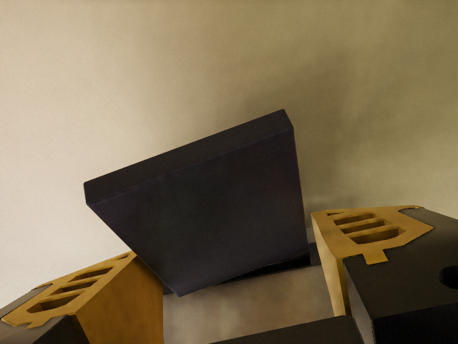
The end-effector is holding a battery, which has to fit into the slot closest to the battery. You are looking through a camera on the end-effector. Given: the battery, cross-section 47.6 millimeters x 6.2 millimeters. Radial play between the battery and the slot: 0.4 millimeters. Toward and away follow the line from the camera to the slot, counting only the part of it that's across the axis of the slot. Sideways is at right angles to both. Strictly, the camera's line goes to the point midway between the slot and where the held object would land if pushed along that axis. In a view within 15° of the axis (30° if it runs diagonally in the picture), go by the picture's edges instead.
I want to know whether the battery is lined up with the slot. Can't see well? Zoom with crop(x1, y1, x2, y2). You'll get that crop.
crop(110, 94, 360, 344)
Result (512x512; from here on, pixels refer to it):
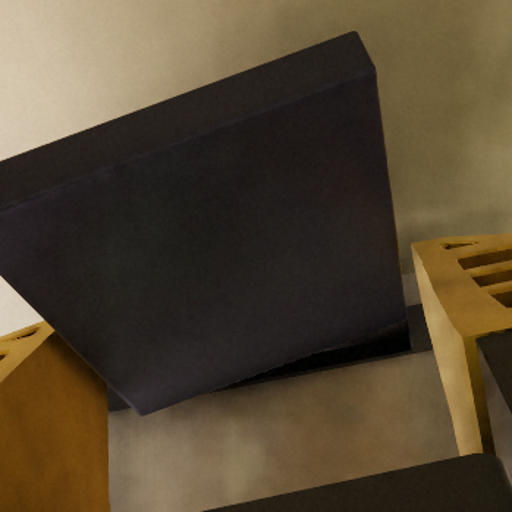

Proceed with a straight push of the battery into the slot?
Not yet. Twist the battery 10° clockwise, as seen from its back end. Then push it straight in.

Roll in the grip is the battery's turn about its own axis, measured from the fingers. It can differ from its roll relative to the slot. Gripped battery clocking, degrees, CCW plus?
+9°

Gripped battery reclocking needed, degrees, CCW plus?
-9°

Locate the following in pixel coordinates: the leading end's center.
[269, 352]

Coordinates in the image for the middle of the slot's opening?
[269, 357]

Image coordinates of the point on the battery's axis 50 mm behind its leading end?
[201, 216]

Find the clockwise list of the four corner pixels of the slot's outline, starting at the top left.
[131, 364], [404, 310], [414, 349], [134, 403]

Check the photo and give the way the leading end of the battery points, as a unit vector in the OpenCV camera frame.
[0.19, 0.51, 0.84]

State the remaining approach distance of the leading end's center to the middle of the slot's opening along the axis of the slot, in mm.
2.9 mm

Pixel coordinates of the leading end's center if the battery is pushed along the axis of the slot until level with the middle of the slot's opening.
[272, 358]
